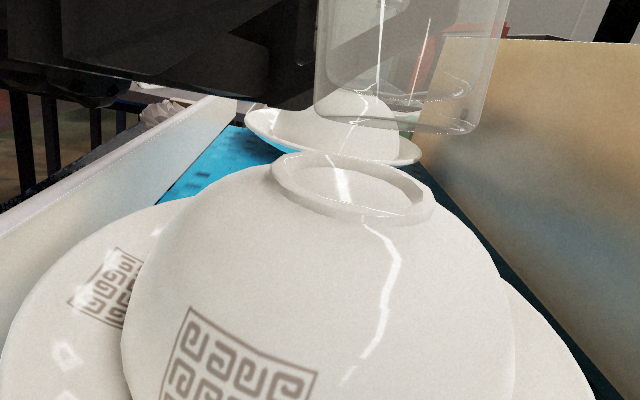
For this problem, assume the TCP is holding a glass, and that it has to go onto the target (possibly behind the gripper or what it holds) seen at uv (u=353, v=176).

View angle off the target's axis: 72°
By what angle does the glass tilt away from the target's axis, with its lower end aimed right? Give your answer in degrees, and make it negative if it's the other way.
6
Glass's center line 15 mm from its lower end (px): (400, 65)
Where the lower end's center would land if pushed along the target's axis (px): (375, 184)
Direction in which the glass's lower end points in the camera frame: [-0.12, 0.98, 0.15]
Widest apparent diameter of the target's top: 170 px
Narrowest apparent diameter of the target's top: 53 px
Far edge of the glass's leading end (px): (389, 130)
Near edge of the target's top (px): (342, 207)
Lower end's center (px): (391, 126)
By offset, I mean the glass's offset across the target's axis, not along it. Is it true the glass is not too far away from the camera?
Yes
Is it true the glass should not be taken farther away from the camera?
No
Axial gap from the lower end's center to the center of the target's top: 16 mm
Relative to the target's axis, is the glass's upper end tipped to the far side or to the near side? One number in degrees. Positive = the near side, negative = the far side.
-13
